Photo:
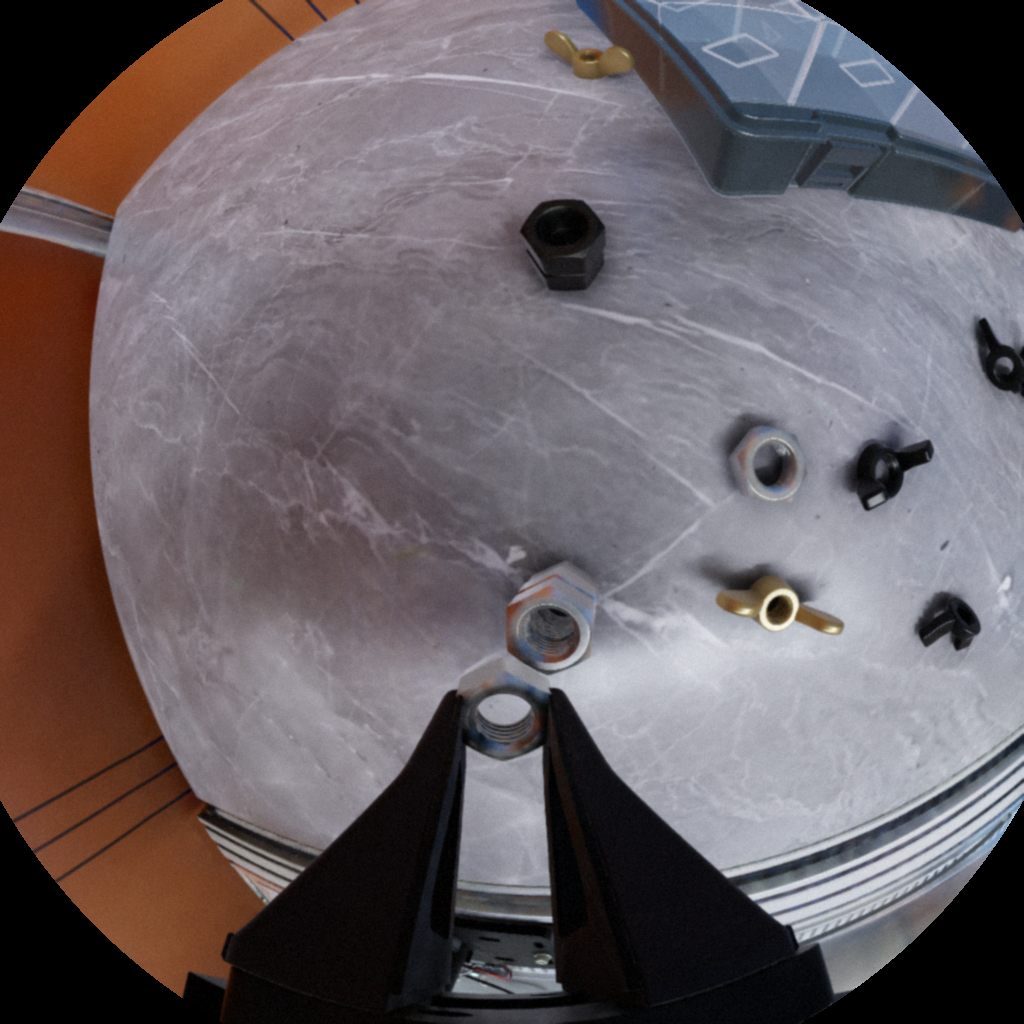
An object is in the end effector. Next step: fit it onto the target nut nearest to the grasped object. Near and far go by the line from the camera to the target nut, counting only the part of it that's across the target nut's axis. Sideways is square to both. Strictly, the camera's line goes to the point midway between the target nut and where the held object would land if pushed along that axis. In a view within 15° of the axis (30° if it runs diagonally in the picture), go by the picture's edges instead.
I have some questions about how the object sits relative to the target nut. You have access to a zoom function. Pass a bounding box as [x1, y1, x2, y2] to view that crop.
[410, 560, 670, 820]
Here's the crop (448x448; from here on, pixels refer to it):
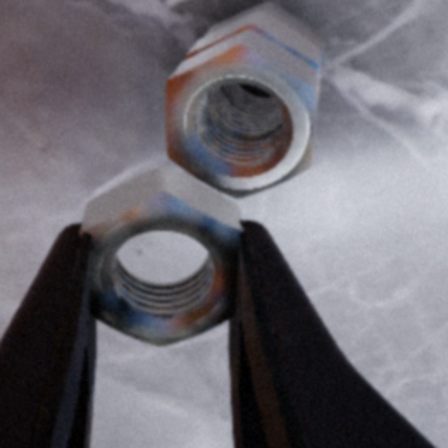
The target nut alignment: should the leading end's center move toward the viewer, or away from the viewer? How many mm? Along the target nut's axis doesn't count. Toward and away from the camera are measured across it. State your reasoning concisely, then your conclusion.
Leading end at (161, 239), target nut at (236, 129)
Gap along the axis ≈ 8.8 mm
Pushed straight on, it lands at (175, 213)
Its miss has a component of 101.5 px away from the viewer
Scale that way ≈ 5.39 px/mm
Offset = 101.5 / 5.39 = 18.8 mm
Answer: toward, 18.8 mm
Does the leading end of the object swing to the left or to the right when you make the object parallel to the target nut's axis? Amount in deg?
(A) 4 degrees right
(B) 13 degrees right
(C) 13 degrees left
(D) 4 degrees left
B
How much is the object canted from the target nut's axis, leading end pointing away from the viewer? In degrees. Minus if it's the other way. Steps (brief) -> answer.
Leading end at (161, 239)
10 mm back along its center line: (162, 271)
If it were straight, that would be at (143, 274)
The difference has a component of 9.1 px toward the viewer
At about 5.36 px/mm, that's 9.1 / 5.36 = 1.7 mm
Its tail end leans asin(1.7 / 10) = 10° that way, so its leading end points away from the viewer
Answer: 10
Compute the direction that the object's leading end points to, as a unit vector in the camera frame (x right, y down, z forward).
[-0.03, -0.02, 1.00]
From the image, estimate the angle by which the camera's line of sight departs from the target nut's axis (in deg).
24 degrees
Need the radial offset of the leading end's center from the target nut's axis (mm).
19.1 mm
